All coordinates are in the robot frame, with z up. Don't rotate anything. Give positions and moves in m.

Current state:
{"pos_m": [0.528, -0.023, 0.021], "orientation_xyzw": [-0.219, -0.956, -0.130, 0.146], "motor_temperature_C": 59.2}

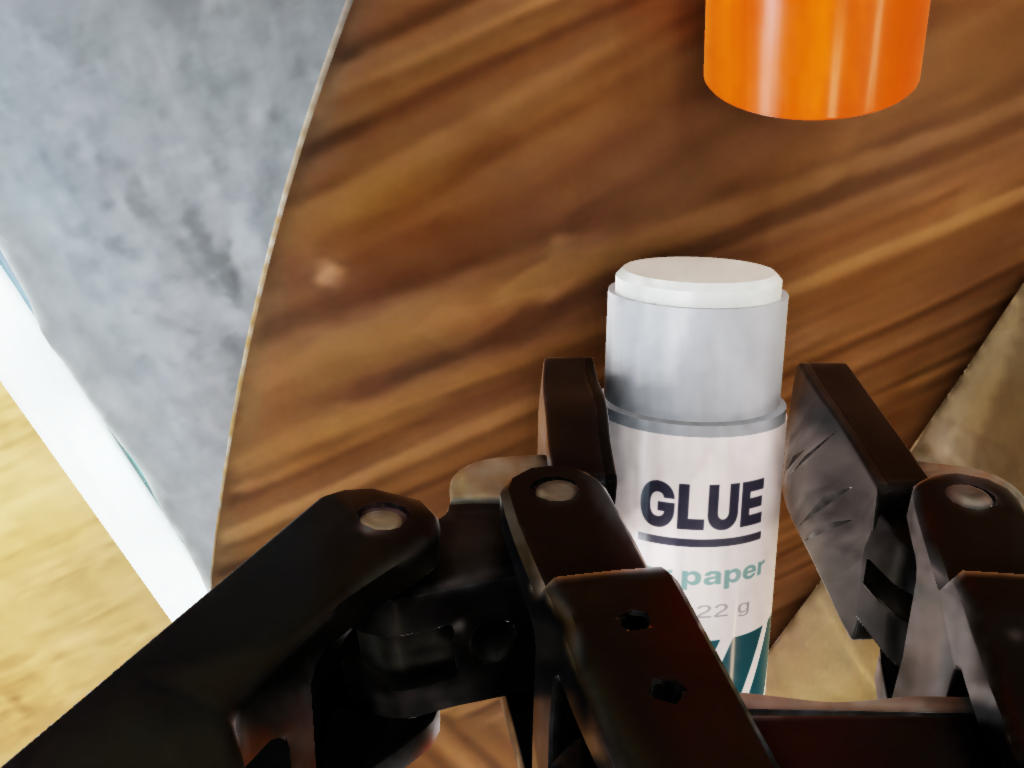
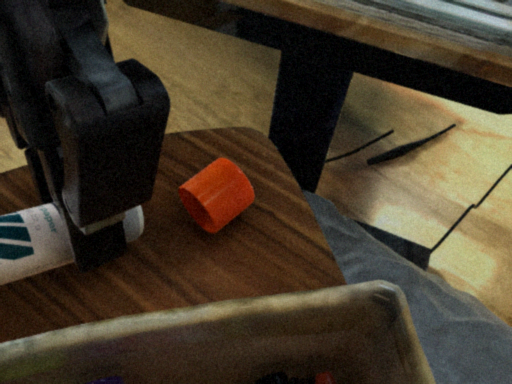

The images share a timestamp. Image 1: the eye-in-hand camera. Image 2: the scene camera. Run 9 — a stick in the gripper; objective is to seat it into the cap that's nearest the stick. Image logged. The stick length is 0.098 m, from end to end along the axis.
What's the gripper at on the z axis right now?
0.021
